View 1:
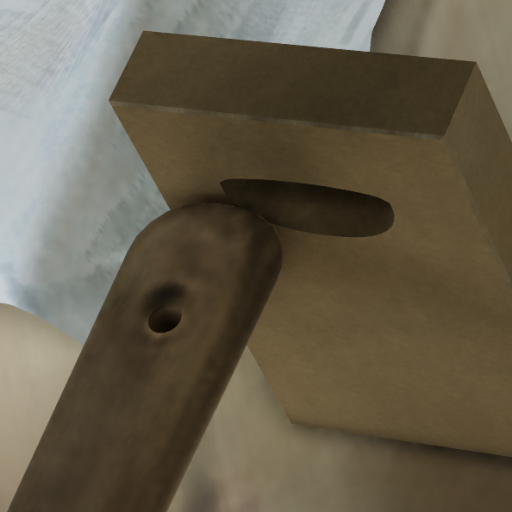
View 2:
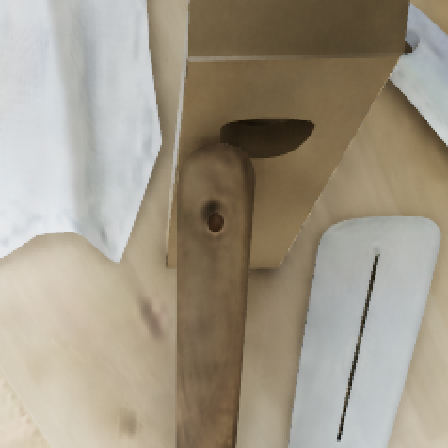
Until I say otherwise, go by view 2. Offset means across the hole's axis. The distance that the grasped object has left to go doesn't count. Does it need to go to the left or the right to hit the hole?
right
